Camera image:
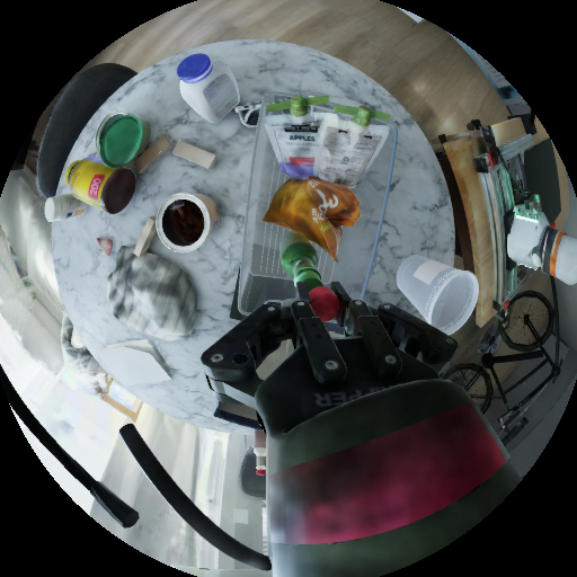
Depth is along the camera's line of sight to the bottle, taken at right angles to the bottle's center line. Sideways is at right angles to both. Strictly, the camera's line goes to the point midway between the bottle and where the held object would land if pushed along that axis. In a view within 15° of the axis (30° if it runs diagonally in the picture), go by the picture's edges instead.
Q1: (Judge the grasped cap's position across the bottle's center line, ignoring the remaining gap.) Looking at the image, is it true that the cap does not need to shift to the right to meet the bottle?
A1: Yes

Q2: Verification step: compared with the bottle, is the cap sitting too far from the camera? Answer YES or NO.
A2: YES

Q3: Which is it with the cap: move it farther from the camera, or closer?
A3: Move it closer to the camera, 2.2 mm.

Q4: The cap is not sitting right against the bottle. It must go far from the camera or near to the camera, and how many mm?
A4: Near to the camera, by 2.2 mm.
